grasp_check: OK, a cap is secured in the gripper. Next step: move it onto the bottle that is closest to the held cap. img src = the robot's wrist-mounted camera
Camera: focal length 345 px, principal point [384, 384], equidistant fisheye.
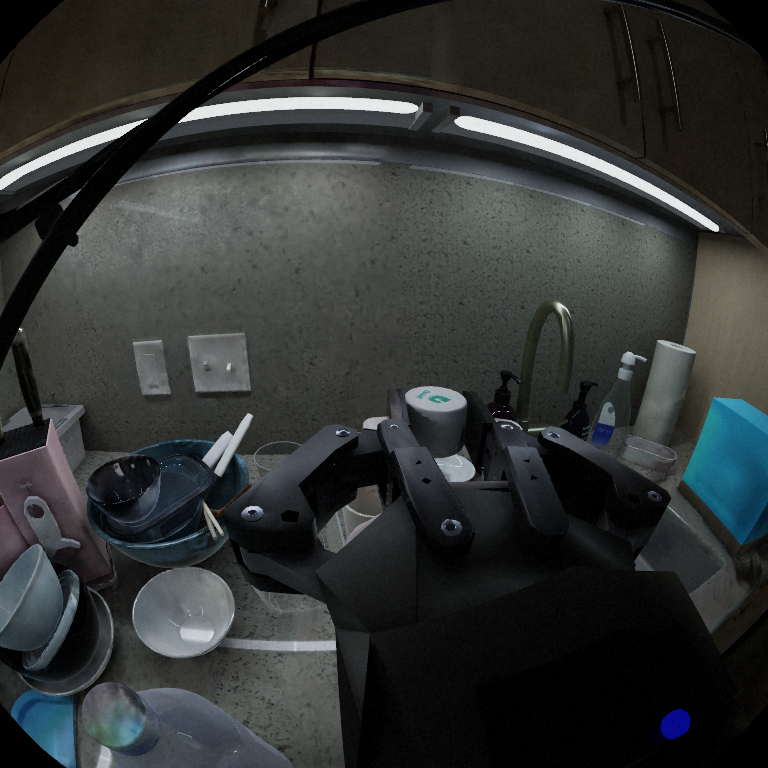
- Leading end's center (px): [431, 440]
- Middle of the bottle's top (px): [427, 480]
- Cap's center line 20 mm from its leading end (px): [435, 403]
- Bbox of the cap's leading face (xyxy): [398, 424, 463, 459]
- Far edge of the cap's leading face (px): [432, 424]
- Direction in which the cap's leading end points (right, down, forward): [-0.04, 0.92, 0.38]
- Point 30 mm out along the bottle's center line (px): [433, 426]
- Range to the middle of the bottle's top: 17.0 cm
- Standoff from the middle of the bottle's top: 15.6 mm
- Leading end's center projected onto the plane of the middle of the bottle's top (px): [427, 466]
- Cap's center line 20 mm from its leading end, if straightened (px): [435, 403]
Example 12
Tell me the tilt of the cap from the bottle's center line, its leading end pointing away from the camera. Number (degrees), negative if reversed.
+1
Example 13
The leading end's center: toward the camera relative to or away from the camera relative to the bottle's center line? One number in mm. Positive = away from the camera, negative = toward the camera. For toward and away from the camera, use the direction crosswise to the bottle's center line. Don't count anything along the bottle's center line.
+12.1
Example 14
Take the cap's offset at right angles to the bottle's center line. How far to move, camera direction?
12.1 mm toward the camera.
